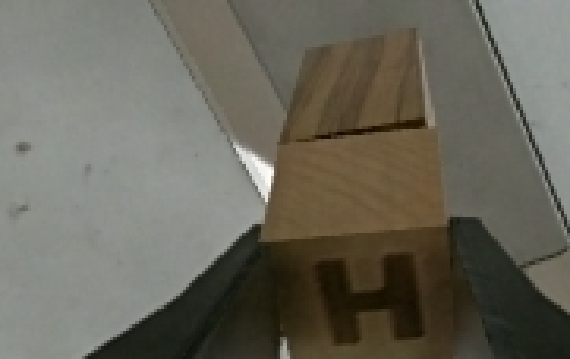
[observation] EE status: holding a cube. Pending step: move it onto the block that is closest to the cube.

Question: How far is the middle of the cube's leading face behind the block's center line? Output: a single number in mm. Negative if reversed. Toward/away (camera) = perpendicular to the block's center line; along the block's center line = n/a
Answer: -1.6
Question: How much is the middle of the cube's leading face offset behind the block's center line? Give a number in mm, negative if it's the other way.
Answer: -1.6
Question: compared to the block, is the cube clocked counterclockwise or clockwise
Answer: clockwise
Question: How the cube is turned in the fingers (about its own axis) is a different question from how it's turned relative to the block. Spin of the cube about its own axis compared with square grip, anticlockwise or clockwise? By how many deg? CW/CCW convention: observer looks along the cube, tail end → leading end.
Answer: 6° anticlockwise
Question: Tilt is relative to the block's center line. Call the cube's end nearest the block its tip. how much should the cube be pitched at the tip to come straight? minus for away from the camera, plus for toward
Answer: -7°
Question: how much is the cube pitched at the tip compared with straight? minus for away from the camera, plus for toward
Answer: +7°
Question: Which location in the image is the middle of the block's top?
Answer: (366, 196)
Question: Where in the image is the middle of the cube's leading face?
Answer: (367, 199)
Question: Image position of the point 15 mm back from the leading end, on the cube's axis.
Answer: (366, 248)
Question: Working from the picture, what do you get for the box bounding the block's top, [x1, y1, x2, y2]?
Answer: [276, 115, 452, 269]
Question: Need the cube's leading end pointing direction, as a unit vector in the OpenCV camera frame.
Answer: [0.06, -0.55, 0.83]
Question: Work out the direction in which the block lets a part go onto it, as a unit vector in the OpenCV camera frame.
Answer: [0.07, -0.44, 0.89]
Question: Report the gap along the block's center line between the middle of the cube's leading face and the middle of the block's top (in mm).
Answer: 4.2
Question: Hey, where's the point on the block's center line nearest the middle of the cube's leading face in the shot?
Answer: (365, 206)
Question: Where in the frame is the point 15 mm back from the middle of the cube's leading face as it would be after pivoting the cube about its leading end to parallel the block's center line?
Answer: (365, 239)
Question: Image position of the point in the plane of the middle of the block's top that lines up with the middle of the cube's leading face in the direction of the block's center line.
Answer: (368, 189)
